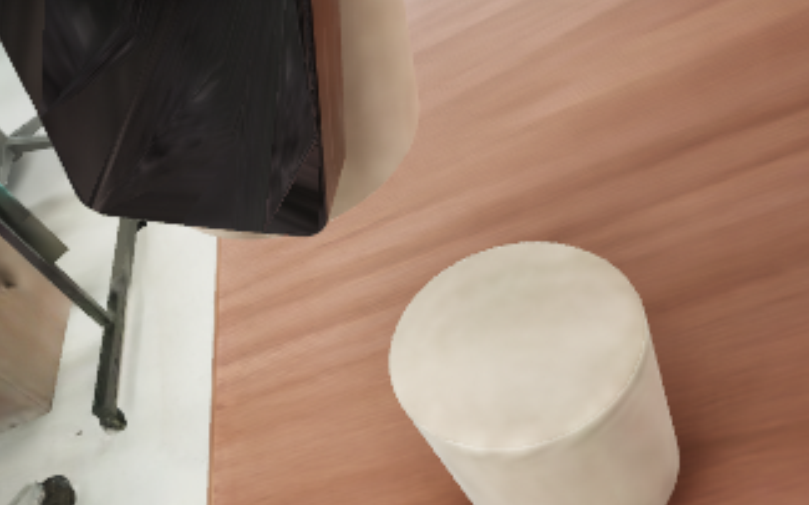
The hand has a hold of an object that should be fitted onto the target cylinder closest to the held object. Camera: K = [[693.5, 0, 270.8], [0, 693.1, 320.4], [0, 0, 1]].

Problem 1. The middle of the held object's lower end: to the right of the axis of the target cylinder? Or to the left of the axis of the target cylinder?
Left
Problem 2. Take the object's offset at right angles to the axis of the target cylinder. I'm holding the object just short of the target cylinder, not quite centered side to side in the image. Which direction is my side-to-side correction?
Rightward.
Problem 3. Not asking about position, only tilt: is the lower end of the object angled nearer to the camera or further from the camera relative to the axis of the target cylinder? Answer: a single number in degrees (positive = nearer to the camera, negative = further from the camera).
-10
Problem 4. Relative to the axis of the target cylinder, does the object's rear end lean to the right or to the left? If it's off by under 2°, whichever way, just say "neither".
Right
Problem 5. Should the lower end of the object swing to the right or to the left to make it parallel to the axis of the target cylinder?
Right
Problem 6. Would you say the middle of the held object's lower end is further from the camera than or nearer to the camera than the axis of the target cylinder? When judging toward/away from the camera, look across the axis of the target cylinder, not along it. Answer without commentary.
Further
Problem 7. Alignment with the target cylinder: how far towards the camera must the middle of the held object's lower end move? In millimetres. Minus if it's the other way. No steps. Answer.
14.0
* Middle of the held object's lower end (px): [280, 134]
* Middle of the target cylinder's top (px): [505, 335]
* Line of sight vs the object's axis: 51°
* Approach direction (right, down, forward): [0.48, 0.58, 0.65]
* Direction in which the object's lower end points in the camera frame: [0.28, 0.54, 0.79]
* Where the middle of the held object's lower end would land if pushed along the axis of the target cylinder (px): [385, 301]
